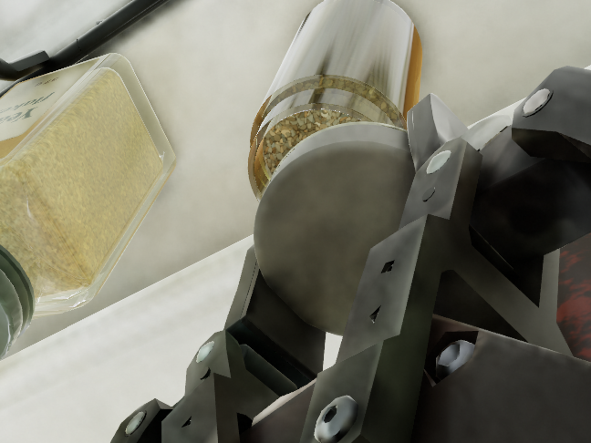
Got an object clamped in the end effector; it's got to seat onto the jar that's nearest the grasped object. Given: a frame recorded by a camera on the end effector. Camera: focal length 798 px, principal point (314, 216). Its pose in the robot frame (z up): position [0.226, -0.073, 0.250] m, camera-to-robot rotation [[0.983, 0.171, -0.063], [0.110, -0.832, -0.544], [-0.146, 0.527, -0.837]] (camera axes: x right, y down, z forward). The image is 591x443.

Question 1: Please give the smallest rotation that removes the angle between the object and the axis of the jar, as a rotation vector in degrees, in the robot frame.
[9, 1, 0]
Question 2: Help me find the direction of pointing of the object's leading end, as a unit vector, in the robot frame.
[0.02, -0.15, -0.99]
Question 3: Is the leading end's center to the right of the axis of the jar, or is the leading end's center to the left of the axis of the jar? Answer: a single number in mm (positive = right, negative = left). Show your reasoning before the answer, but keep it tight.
Leading end at (365, 220), jar at (323, 175)
Gap along the axis ≈ 25.4 mm
Pushed straight on, it lands at (375, 165)
Its miss has a component of 47.6 px right
Scale that way ≈ 4.04 px/mm
Offset = 47.6 / 4.04 = 11.8 mm
So: 11.8
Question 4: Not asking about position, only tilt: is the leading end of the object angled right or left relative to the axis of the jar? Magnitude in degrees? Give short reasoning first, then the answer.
Leading end at (365, 220)
10 mm back along its center line: (361, 239)
If it were straight, that would be at (361, 246)
The difference has a component of 1.6 px left
At about 4.82 px/mm, that's 1.6 / 4.82 = 0.3 mm
Its rear end leans asin(0.3 / 10) = 2° that way, so its leading end points right
So: 2 degrees right
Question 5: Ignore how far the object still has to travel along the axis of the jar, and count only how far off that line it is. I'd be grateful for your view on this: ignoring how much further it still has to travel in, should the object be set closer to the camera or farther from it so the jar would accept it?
farther
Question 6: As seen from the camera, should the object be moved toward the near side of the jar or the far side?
far
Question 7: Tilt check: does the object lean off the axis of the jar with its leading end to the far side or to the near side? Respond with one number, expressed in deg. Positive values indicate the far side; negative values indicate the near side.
9
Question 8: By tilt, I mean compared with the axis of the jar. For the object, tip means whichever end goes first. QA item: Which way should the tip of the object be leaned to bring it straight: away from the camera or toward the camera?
The tip should be leaned 9° toward the camera.
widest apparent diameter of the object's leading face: 207 px
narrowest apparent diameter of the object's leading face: 188 px
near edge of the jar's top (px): (338, 105)
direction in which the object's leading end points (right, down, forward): [0.15, -0.39, 0.91]
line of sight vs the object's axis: 24 degrees
